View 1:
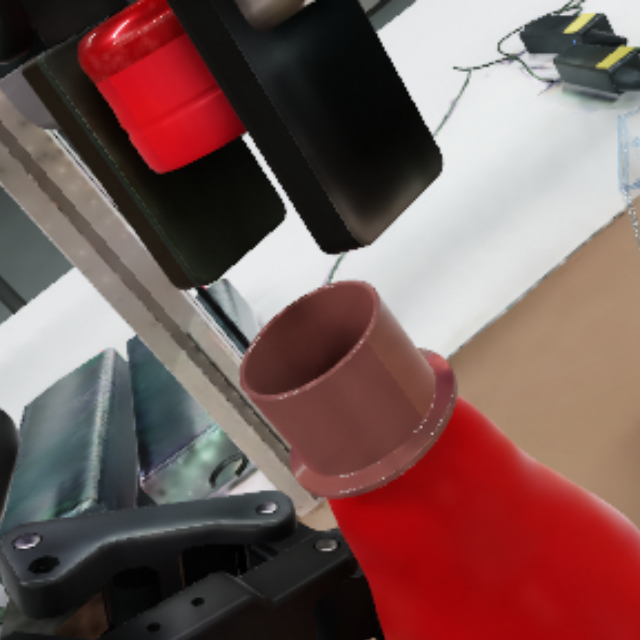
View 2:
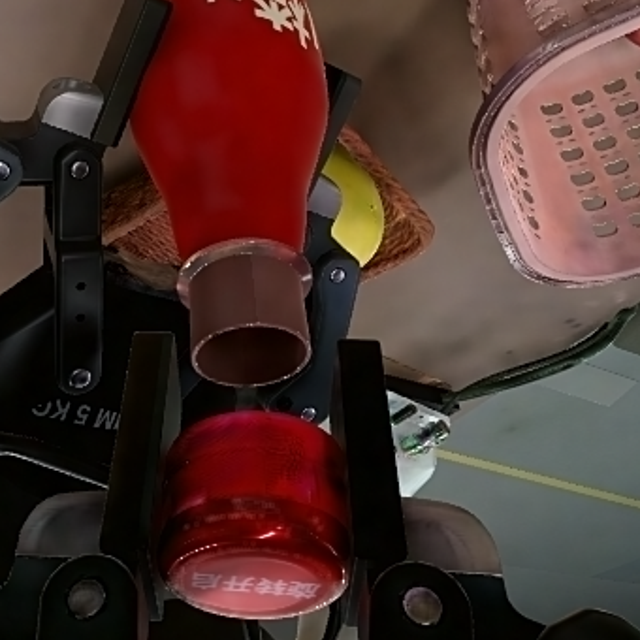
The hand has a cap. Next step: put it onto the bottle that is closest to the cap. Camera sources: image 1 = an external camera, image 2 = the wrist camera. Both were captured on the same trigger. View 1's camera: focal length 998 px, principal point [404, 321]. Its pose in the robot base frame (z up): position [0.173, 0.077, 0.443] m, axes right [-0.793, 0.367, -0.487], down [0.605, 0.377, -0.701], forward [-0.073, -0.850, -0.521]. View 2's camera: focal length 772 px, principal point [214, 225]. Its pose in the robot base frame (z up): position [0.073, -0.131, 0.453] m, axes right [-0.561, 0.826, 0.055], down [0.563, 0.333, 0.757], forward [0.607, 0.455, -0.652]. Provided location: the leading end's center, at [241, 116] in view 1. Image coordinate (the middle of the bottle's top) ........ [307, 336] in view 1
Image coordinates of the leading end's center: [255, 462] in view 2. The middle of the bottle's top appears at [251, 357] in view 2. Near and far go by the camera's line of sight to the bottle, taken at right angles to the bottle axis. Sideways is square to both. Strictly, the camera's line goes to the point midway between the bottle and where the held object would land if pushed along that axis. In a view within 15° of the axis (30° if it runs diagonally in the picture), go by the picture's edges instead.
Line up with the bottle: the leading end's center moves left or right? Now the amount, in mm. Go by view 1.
Left, 10.7 mm

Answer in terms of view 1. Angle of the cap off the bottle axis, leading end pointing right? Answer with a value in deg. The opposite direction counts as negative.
-3

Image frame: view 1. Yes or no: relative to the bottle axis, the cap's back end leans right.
Yes

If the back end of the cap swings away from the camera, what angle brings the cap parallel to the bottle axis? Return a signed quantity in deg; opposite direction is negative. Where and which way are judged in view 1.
-9

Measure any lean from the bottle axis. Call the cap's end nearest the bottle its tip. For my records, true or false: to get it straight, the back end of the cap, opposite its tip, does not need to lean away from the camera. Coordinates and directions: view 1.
True

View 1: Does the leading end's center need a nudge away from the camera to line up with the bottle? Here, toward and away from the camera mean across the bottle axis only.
No

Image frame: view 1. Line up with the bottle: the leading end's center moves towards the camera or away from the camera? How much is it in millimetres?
Towards, 10.6 mm
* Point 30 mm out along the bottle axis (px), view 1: [179, 170]
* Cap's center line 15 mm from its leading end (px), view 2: [255, 555]
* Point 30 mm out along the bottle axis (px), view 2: [266, 510]
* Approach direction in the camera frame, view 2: [-0.05, -0.76, 0.65]
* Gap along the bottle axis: 27.8 mm
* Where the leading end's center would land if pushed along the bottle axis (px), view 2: [241, 315]
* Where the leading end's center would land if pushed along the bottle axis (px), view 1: [346, 265]

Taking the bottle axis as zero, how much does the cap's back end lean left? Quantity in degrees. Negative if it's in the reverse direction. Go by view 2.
5

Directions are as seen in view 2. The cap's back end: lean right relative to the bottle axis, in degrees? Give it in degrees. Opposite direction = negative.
-5
